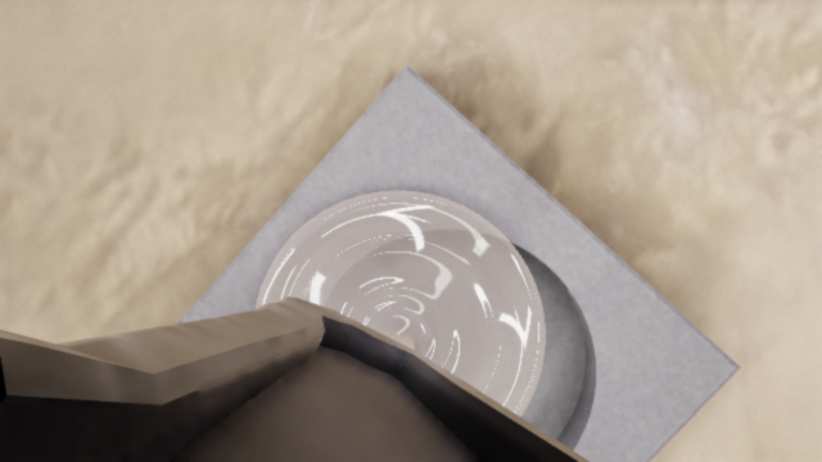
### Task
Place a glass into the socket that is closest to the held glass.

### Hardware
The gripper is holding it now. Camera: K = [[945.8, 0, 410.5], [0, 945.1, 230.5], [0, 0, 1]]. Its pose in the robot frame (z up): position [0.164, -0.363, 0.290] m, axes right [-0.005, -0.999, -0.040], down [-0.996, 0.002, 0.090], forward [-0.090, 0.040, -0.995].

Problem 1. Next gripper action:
Move the glass 12.3 mm right and 10.3 mm toward the bottom of the picture. Then guide it straight in.

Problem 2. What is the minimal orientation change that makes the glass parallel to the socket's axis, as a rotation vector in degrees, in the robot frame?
[1, 0, 0]

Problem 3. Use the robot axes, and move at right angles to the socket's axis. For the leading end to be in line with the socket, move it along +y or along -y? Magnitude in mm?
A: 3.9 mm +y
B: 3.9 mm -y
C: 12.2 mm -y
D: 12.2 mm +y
C

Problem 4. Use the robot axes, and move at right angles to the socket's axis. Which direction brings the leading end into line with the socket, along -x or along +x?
-x

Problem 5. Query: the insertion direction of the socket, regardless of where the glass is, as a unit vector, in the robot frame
[0.00, 0.00, -1.00]

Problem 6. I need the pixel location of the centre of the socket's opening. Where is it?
(449, 374)

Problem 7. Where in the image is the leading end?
(399, 335)

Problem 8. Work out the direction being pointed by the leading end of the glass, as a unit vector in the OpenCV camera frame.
[0.06, -0.09, 0.99]

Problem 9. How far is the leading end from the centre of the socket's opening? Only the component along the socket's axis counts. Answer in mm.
Unclear when looking along the axis: about 0 to 22 mm. A look from the side would settle it.

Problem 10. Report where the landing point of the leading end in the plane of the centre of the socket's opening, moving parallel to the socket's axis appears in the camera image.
(399, 332)
